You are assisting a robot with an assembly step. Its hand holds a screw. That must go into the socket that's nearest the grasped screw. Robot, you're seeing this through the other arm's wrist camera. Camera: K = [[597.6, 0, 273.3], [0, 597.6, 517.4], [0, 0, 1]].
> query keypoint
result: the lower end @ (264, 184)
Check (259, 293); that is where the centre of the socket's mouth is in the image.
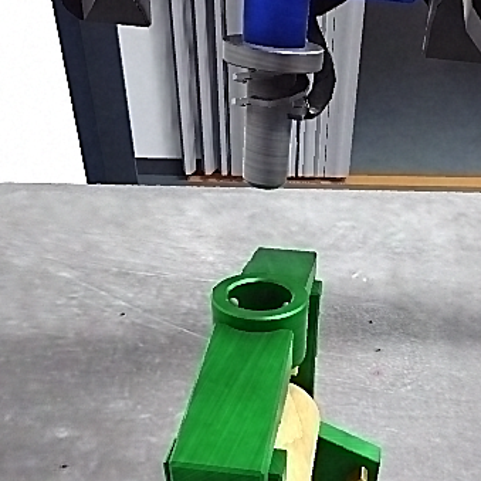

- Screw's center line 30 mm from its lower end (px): (273, 44)
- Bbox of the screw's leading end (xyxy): [242, 177, 286, 191]
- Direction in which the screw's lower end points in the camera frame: [-0.09, 0.70, 0.71]
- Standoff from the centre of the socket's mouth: 29 mm
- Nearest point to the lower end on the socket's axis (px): (259, 188)
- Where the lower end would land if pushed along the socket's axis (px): (264, 288)
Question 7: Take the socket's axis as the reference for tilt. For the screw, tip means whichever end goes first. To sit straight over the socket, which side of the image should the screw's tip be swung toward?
Right
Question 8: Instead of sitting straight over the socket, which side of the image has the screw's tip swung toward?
Left
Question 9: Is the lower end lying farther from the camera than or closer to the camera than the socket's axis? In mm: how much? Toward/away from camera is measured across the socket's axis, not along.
Farther, 3 mm
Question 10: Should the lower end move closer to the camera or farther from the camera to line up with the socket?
Closer
